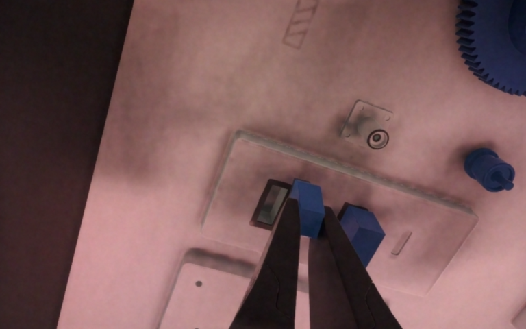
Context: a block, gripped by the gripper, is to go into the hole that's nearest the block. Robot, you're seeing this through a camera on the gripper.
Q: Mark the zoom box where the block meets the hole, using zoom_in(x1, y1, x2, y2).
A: zoom_in(210, 150, 350, 290)
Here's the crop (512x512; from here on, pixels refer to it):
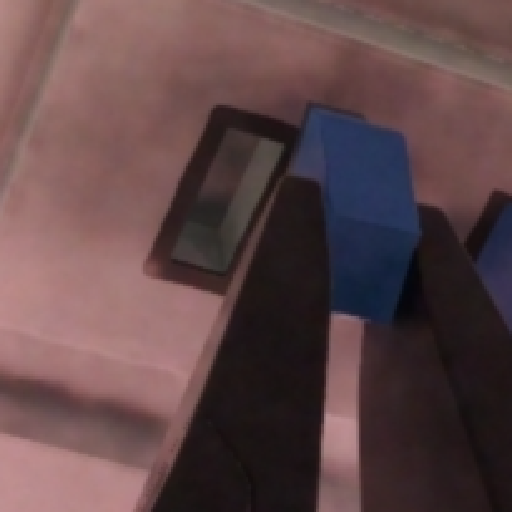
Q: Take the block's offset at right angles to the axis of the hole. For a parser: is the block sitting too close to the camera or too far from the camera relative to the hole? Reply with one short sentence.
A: It is too close to the camera.
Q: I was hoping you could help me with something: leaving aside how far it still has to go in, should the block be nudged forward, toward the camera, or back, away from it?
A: back
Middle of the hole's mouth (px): [226, 204]
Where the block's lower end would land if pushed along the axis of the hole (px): [307, 164]
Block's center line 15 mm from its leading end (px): [339, 230]
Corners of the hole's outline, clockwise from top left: [227, 125], [288, 144], [226, 278], [167, 261]
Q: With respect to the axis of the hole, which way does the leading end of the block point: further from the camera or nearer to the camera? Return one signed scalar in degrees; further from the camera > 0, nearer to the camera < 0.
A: 11
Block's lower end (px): [312, 183]
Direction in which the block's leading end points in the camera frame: [-0.11, -0.24, 0.96]
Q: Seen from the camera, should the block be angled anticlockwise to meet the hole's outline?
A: No
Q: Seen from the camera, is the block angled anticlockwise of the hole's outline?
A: Yes
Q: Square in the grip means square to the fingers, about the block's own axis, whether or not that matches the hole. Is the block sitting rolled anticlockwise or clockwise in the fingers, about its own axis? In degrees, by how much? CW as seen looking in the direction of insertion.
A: 1° clockwise
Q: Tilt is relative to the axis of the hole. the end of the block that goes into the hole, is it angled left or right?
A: left
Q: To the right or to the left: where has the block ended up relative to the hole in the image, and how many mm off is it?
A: To the right, 10 mm
